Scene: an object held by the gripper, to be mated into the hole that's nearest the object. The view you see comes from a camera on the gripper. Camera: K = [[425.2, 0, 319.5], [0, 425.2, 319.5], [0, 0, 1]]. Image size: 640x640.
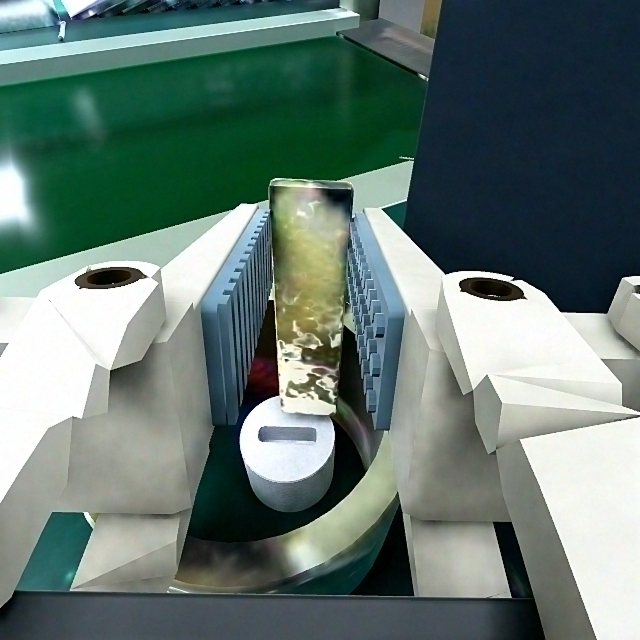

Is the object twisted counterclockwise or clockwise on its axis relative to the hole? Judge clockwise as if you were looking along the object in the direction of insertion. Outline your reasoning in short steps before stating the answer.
Across its bottom, its midline runs from x=281, y=408 to x=336, y=412
Matched to the hole, that would run from x=280, y=409 to x=336, y=411
So it's rolled about 2° clockwise
=> Clockwise
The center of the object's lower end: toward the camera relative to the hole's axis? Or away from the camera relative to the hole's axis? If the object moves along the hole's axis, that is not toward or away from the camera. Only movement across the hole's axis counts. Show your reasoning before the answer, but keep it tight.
Bottom at x=308, y=410, hole at x=287, y=434
Gap along the axis ≈ 3.8 mm
Pushed straight in, it lands at x=308, y=416
Its miss has a component of 16.9 px away from the camera
Scale that way ≈ 2.6 px/mm
Offset = 16.9 / 2.6 = 6.5 mm
=> Away
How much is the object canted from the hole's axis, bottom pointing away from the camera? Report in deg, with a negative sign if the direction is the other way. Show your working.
If it were straight, the object would be seen about 30° from end-on
It's seen about 38° from end-on
Its upper end leans 38 - 30 = 8° away from the camera, so its bottom points toward the camera
=> -8
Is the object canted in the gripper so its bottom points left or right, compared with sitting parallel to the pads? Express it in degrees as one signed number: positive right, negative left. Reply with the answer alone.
0
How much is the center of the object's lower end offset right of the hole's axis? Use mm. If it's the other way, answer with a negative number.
7.7
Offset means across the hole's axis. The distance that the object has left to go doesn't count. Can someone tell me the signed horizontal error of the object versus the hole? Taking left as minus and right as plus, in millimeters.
+7.7 mm
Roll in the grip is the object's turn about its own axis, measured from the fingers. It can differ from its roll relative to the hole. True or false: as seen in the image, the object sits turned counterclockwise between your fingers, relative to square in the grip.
False
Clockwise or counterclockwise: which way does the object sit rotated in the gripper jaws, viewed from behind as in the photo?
Clockwise
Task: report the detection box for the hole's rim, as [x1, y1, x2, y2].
[257, 426, 317, 443]
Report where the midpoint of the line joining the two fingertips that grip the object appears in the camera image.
x=309, y=252
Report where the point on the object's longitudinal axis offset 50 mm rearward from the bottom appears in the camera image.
x=309, y=293
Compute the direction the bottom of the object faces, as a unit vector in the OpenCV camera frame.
[-0.02, 0.77, 0.64]
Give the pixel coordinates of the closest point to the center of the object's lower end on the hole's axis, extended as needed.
x=287, y=429
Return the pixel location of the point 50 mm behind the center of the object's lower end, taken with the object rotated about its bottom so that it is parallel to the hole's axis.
x=306, y=310
